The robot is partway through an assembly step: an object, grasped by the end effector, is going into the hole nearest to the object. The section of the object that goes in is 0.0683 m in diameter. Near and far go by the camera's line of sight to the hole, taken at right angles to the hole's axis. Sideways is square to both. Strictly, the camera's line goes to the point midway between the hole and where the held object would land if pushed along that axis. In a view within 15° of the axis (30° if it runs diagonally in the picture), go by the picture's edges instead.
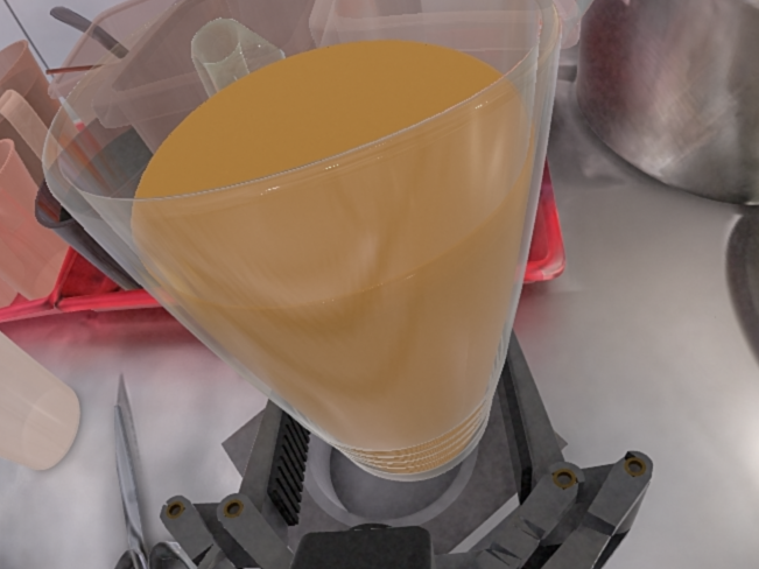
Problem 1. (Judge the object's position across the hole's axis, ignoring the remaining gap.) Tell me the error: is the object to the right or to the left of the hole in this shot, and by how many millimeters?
To the right, 16 millimeters
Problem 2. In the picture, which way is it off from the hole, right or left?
right
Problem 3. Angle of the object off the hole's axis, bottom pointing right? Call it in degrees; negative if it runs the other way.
-0.7
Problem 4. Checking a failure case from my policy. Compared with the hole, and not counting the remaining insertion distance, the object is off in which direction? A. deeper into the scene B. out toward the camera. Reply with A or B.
A
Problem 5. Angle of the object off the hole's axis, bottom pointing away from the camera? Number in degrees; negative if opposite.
0.0
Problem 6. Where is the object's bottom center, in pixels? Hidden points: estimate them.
(410, 406)
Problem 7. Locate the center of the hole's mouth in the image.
(384, 438)
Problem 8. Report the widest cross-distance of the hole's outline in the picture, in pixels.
161
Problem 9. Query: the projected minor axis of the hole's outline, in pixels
151
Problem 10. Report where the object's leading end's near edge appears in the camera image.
(444, 473)
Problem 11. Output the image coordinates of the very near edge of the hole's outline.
(418, 511)
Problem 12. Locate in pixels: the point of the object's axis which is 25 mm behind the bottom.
(401, 380)
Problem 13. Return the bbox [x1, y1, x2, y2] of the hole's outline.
[307, 365, 466, 519]
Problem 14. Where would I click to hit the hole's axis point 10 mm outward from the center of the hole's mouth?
(380, 431)
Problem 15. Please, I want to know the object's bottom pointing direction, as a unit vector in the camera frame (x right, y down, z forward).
[0.13, 0.45, 0.88]
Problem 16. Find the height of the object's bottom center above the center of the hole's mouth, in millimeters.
15
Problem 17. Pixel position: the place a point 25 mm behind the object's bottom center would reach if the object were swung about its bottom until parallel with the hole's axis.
(400, 381)
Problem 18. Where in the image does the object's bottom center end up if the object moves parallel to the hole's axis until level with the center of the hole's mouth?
(415, 419)
